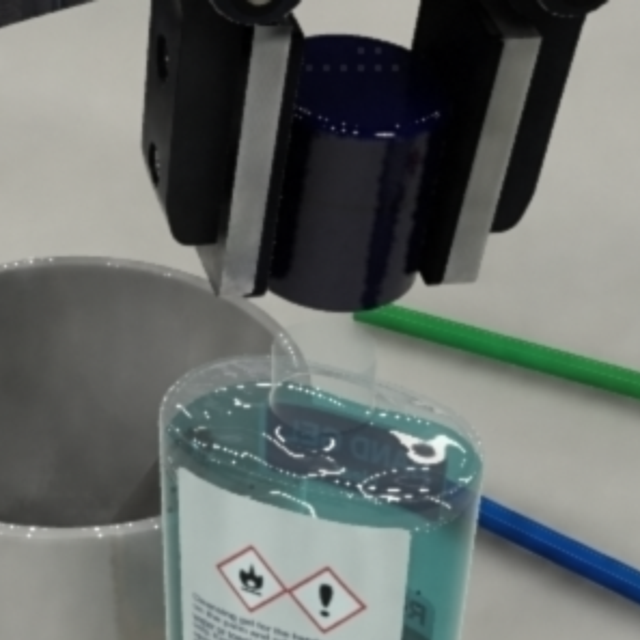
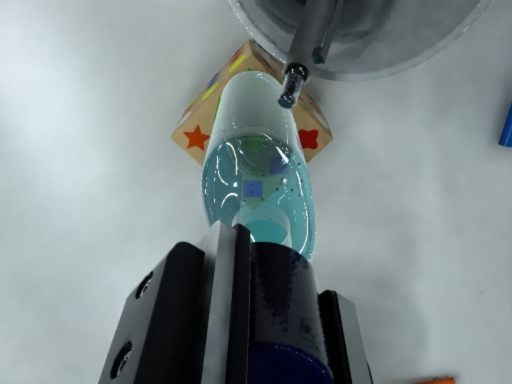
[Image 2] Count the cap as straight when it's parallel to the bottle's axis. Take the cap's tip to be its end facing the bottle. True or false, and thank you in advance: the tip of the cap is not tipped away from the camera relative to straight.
True
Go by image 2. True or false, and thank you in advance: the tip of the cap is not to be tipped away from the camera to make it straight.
False
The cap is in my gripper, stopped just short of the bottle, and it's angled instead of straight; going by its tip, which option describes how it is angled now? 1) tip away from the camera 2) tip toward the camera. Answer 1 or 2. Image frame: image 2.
2
